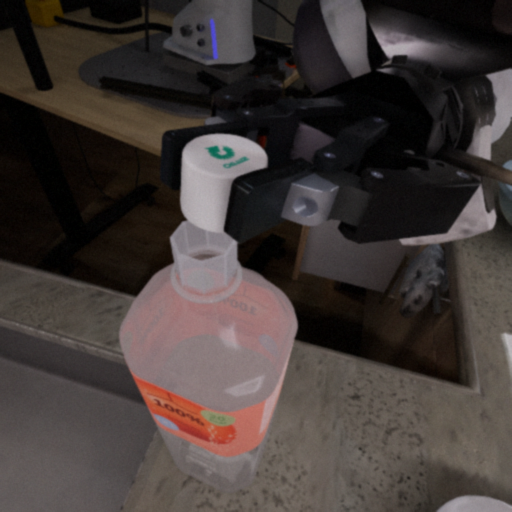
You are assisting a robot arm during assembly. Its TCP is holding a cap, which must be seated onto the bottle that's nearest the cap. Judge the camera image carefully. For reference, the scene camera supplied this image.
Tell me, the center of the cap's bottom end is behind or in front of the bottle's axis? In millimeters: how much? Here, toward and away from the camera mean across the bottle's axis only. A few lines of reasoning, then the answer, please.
Bottom at (223, 205), bottle at (203, 237)
Gap along the axis ≈ 12.7 mm
Pushed straight on, it lands at (223, 229)
Its miss has a component of 7.6 px away from the viewer
Scale that way ≈ 1.68 px/mm
Offset = 7.6 / 1.68 = 4.5 mm
Final answer: 4.5 mm behind

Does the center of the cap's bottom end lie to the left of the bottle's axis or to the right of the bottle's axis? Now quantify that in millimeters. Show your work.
Bottom at (223, 205), bottle at (203, 237)
Gap along the axis ≈ 12.7 mm
Pushed straight on, it lands at (223, 229)
Its miss has a component of 20.2 px to the right
Scale that way ≈ 2.42 px/mm
Offset = 20.2 / 2.42 = 8.3 mm
Final answer: 8.3 mm right

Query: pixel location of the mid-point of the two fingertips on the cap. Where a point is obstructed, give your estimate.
(197, 186)

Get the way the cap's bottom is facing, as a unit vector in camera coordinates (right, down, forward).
[-0.11, 0.70, 0.71]

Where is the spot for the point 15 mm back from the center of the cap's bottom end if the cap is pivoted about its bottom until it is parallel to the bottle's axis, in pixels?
(222, 173)
